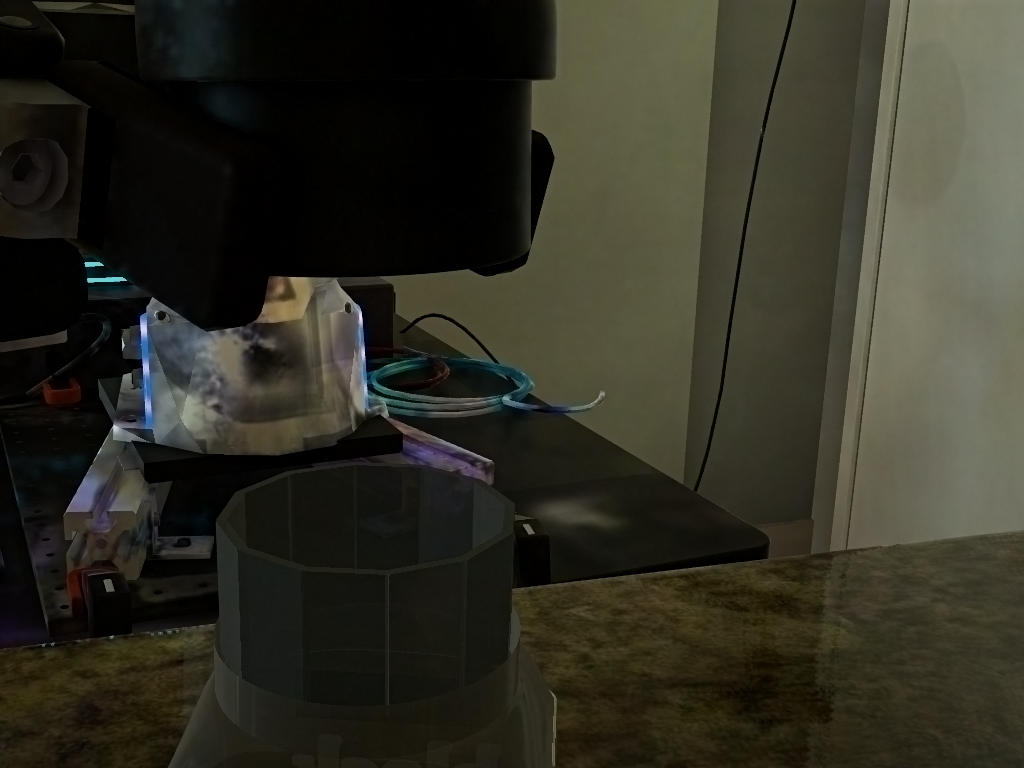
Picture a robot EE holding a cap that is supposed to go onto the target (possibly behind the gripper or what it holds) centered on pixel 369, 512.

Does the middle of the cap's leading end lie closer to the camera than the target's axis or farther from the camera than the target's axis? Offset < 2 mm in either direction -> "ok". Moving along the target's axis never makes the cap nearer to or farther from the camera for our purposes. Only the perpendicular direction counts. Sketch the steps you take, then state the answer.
Leading end at x=356, y=252, target at x=369, y=512
Gap along the axis ≈ 35.1 mm
Pushed straight on, it lands at x=357, y=497
Its miss has a component of 14.5 px farther from the camera
Scale that way ≈ 2.66 px/mm
Offset = 14.5 / 2.66 = 5.5 mm
Final answer: Farther
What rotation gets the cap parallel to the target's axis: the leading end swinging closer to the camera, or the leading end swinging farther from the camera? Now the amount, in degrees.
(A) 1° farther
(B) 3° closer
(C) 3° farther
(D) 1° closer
C
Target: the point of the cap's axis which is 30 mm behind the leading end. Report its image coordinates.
x=348, y=19
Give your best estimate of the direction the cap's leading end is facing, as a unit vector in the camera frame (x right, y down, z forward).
[0.00, 0.97, 0.23]
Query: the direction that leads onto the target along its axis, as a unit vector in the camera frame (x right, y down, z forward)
[-0.03, 0.96, 0.28]
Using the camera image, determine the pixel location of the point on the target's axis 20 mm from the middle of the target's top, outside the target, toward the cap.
x=369, y=372
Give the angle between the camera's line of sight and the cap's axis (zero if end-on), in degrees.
83°
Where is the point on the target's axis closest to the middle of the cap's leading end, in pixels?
x=368, y=260
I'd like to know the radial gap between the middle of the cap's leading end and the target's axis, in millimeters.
5.7 mm
